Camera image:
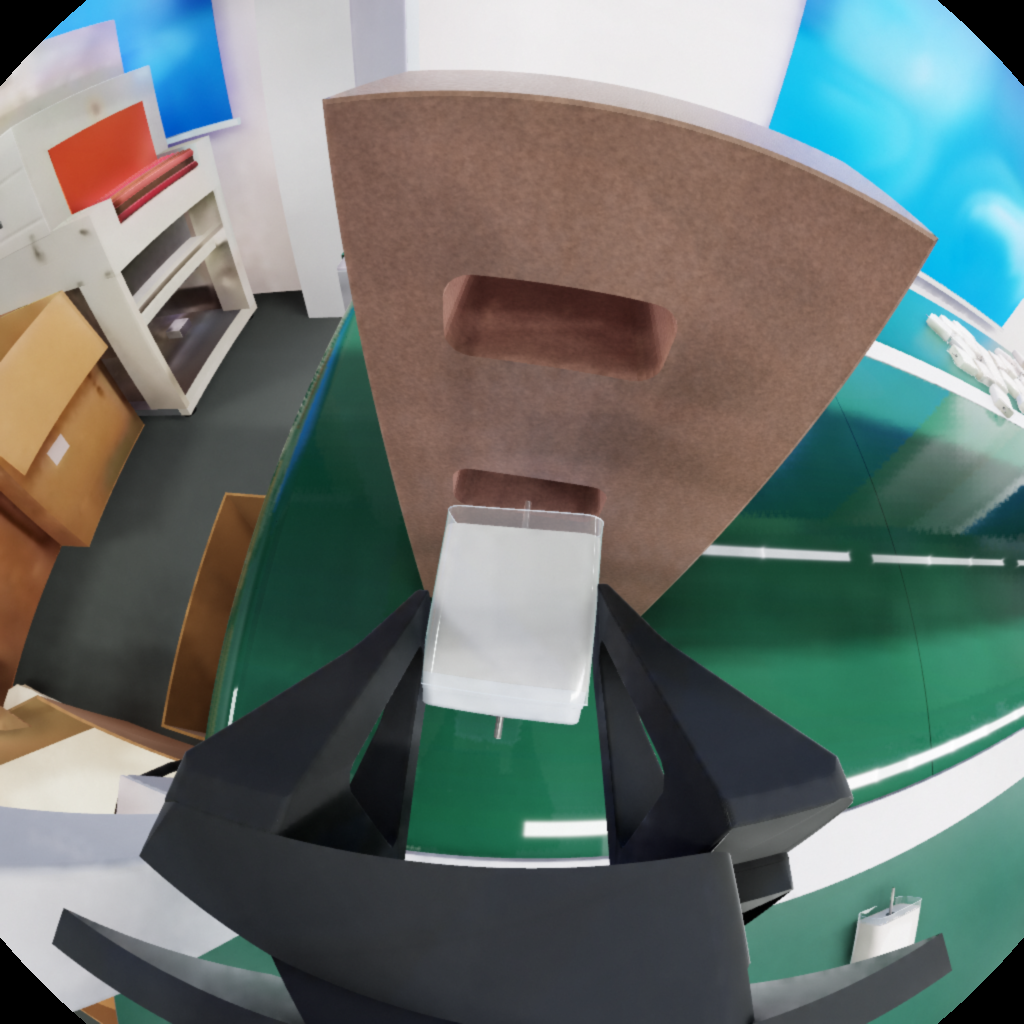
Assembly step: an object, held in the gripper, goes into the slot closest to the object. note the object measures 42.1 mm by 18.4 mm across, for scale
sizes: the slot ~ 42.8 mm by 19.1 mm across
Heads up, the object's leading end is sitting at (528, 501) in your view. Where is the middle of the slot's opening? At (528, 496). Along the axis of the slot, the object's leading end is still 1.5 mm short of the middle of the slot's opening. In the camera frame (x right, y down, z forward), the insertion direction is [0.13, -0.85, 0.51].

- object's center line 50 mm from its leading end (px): (504, 684)
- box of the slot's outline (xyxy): [452, 469, 606, 521]
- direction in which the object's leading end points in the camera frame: [0.13, -0.92, 0.37]
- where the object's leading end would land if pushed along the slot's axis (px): (529, 496)
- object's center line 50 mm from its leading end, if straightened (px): (504, 682)

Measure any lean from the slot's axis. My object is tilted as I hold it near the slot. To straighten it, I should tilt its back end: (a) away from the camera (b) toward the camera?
b

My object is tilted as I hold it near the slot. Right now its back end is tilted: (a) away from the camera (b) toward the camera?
a

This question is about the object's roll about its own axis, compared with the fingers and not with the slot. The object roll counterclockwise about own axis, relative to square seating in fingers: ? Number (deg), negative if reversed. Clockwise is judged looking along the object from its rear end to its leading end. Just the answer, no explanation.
+6.7

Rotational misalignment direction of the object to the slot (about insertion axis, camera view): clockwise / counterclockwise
counterclockwise

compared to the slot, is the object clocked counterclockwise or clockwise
counterclockwise

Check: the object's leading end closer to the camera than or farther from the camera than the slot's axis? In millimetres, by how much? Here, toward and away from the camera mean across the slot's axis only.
0.0 mm
